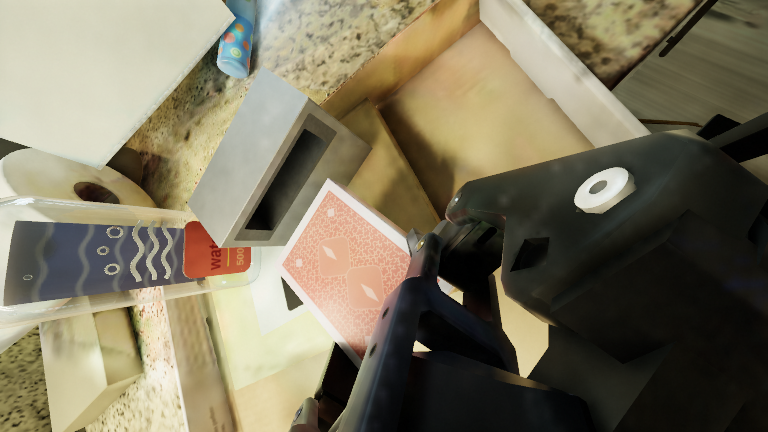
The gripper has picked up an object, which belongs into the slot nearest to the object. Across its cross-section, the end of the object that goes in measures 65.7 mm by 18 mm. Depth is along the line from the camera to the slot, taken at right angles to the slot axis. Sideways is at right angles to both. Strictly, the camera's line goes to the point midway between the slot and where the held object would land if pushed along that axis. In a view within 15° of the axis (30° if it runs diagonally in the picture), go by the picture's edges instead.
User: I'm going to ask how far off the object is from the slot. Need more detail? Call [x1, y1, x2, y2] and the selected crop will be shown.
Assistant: [190, 130, 450, 390]
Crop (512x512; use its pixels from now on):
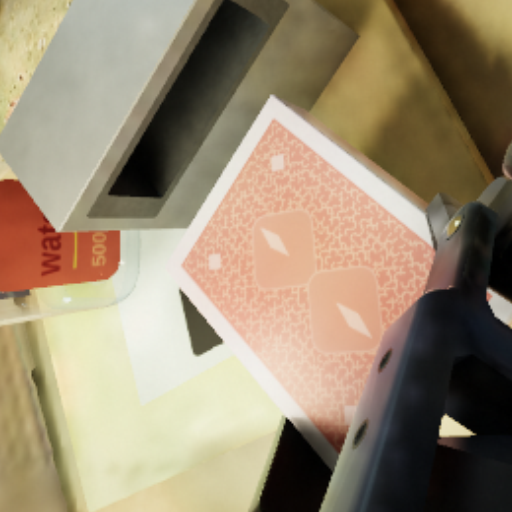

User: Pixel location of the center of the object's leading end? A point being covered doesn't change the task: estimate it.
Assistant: (234, 186)

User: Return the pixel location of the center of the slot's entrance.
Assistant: (190, 107)

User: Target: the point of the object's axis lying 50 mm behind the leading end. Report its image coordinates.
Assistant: (339, 286)

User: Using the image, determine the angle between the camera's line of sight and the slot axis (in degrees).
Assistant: 47°

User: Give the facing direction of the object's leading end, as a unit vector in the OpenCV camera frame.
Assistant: [-0.72, -0.55, 0.43]

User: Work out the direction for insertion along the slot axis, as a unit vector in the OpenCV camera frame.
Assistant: [-0.72, -0.59, 0.37]

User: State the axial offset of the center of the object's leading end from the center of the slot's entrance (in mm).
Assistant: 18 mm

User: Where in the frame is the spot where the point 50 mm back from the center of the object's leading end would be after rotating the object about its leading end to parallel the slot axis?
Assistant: (340, 291)

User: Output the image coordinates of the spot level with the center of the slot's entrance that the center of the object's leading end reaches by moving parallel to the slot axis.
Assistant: (202, 154)

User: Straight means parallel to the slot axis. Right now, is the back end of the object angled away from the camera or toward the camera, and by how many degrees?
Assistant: Toward the camera, 4 degrees

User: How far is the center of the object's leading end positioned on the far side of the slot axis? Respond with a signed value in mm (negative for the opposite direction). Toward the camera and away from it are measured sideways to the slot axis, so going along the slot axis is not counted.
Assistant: +20

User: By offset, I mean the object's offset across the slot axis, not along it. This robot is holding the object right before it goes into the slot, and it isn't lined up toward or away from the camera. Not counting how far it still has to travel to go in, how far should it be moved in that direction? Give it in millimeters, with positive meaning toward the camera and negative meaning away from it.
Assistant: +20 mm

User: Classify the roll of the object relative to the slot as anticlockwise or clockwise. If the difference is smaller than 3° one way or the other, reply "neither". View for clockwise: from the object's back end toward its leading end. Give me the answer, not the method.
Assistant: neither

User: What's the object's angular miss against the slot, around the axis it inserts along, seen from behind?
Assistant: 2 degrees clockwise
